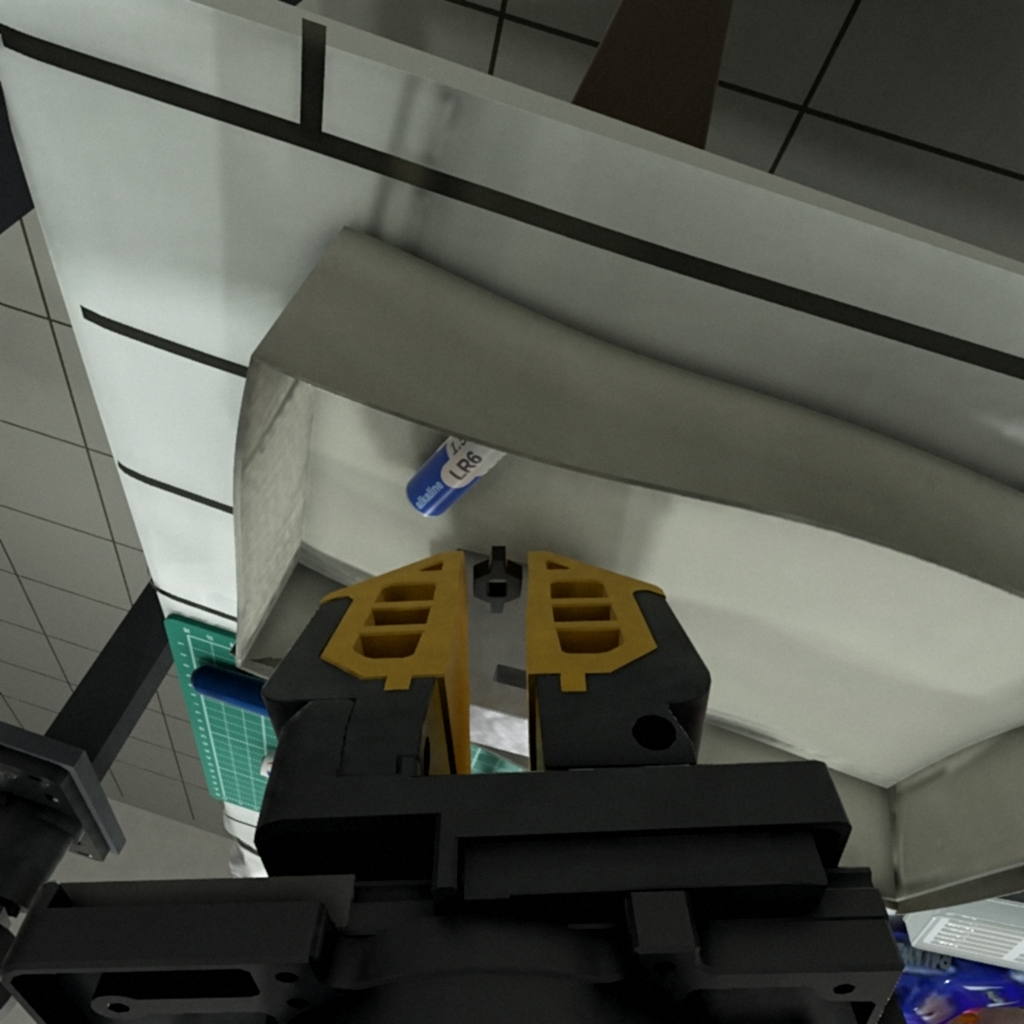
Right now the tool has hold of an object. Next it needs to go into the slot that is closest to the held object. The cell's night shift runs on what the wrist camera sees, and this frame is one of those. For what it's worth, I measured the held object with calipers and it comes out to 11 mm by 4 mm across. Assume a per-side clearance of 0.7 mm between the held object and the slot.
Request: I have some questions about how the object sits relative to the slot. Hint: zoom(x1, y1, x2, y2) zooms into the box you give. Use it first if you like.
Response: zoom(330, 460, 580, 710)
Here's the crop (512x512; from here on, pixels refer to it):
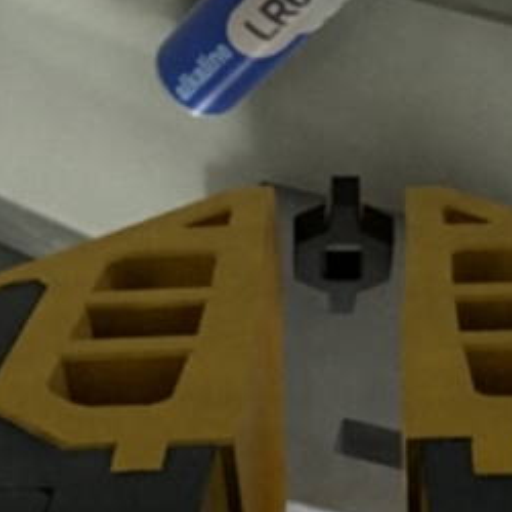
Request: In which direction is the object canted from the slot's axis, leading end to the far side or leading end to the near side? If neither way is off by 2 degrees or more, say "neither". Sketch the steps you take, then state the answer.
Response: If it were straight, the object would be seen about 34° from end-on
It's seen about 29° from end-on
Its tail end leans 34 - 29 = 5° to the near side, so its leading end points to the far side
Final answer: Far side
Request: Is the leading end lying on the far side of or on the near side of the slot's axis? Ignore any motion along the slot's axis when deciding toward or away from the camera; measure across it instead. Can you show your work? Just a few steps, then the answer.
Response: Leading end at (340, 300), slot at (383, 446)
Gap along the axis ≈ 29.5 mm
Pushed straight in, it lands at (333, 427)
Its miss has a component of 14.7 px to the far side
Scale that way ≈ 6.83 px/mm
Offset = 14.7 / 6.83 = 2.2 mm
Final answer: Far side
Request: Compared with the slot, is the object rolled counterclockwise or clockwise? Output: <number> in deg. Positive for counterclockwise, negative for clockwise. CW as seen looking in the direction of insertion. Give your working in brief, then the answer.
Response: Across its leading end, its midline runs from (326, 300) to (354, 300)
Matched to the slot, that would run from (326, 297) to (354, 304)
So it's rolled about 16° counterclockwise
Final answer: 16
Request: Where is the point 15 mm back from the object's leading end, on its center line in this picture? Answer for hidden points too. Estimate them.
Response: (343, 233)
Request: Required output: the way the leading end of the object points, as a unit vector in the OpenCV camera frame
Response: [-0.04, 0.59, 0.81]
